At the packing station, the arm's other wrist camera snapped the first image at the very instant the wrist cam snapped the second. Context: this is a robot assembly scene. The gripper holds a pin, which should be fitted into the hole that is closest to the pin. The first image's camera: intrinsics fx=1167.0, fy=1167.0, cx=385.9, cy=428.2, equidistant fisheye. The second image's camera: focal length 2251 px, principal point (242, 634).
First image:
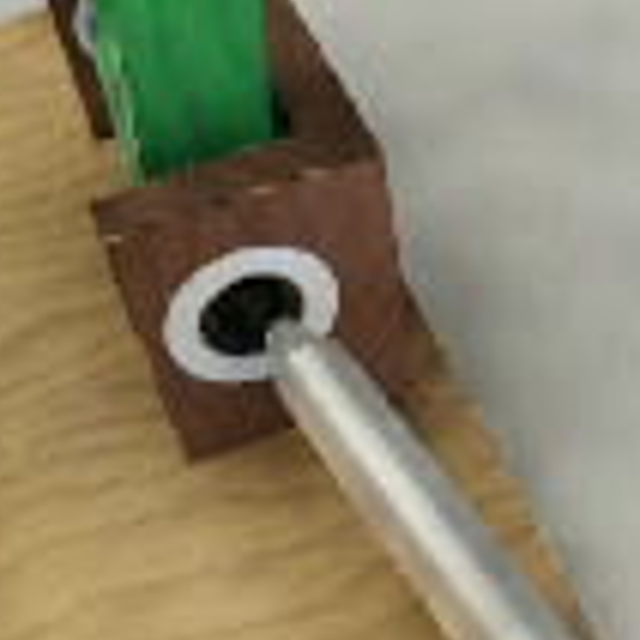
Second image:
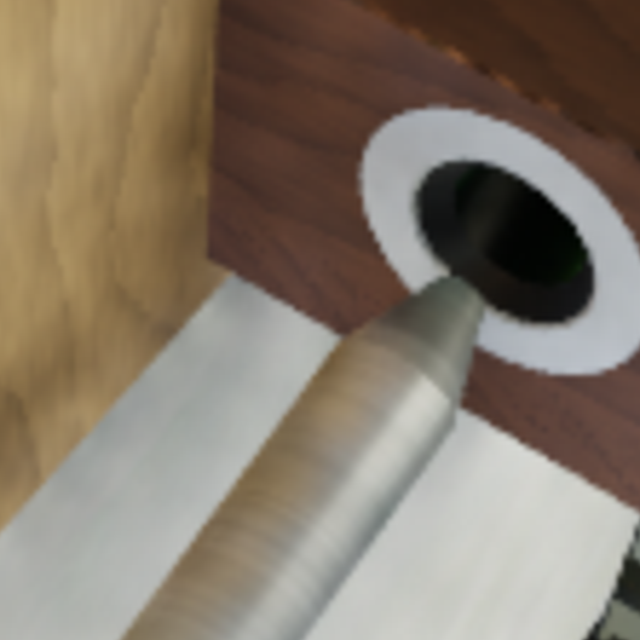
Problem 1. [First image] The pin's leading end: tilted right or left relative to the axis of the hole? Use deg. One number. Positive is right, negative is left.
-10
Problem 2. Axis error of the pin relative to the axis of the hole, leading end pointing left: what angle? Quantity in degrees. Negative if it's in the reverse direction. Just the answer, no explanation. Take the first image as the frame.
10
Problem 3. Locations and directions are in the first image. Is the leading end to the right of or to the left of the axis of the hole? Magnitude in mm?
2.5 mm right
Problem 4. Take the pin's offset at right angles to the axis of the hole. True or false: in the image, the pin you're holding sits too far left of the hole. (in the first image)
False
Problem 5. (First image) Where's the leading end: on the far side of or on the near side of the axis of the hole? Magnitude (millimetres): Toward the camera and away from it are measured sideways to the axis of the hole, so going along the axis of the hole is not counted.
1.1 mm to the far side
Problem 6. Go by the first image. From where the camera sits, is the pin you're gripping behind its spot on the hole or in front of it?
Behind
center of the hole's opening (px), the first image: (252, 316)
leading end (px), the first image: (280, 330)
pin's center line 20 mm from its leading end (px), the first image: (364, 442)
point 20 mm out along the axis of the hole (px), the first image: (302, 440)
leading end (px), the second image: (462, 292)
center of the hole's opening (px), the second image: (504, 244)
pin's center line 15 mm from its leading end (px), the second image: (330, 476)
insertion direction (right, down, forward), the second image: [0.58, -0.71, 0.40]
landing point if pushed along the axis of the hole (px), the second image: (487, 262)
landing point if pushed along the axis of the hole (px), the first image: (274, 314)
